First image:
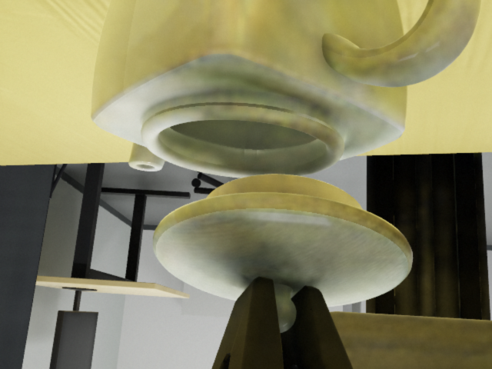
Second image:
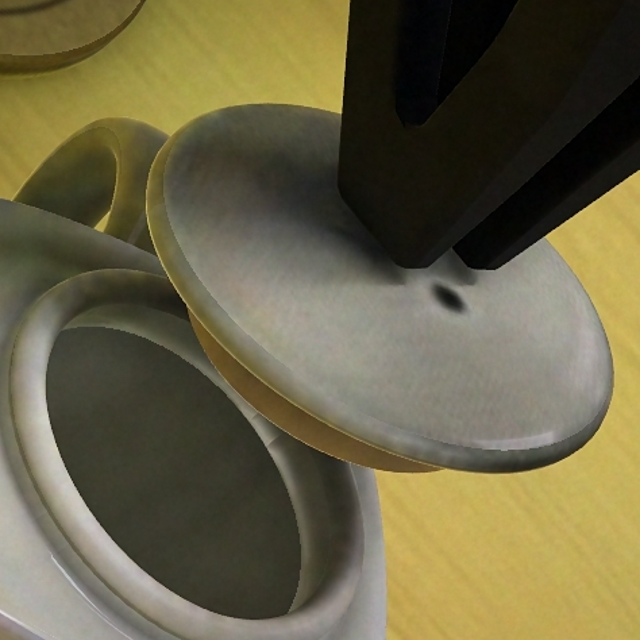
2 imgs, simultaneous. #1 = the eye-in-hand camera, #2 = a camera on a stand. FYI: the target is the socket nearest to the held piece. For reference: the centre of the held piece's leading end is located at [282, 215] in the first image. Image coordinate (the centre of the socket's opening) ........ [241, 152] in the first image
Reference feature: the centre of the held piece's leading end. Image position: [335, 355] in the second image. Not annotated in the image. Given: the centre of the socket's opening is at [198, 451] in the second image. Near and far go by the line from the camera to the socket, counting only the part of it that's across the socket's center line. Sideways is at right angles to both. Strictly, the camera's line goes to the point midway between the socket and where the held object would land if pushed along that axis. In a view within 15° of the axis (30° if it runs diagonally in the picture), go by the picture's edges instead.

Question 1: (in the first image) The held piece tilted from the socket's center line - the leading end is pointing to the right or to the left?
right
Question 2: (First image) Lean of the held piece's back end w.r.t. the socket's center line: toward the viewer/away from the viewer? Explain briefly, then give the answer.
If it were straight, the held piece would be seen about 79° from end-on
It's seen about 62° from end-on
Its back end leans 79 - 62 = 17° toward the viewer, so its leading end points away from the viewer
Final answer: toward
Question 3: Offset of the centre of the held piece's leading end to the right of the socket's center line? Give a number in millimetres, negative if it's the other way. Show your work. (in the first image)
Leading end at [282, 215], socket at [241, 152]
Gap along the axis ≈ 14.8 mm
Pushed straight in, it lands at [285, 154]
Its miss has a component of 44.0 px to the right
Scale that way ≈ 4.21 px/mm
Offset = 44.0 / 4.21 = 10.5 mm
Final answer: 10.5
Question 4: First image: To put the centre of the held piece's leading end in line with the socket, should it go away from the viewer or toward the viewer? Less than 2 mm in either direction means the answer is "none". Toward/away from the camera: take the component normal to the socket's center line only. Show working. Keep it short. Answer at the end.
The first image: leading end at [282, 215], socket at [241, 152]
The second image: leading end at [335, 355], socket at [198, 451]
Let g be the gap along the axis, d the offset away from the first image's camera, and s the offset to the right in the first image
s ≈ 10.5 mm
In the first image it looks 13.6 mm out along the axis: 0.95 g + 0.31 d - 0.01 s = 13.6
In the second image it looks 1.0 mm across the axis (down is positive): 0.98 d + 0.19 s = 1.0
Solving: g = 14.8 mm, d = -1.0 mm
Final answer: none
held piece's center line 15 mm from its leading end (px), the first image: [278, 277]
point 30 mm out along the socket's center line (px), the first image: [232, 279]
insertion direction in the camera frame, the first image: [0.06, -0.97, 0.25]
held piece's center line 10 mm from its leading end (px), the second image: [377, 289]
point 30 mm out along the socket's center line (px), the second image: [376, 311]
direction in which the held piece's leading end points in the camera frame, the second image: [-0.40, 0.72, 0.56]
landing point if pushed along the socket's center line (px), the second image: [250, 422]
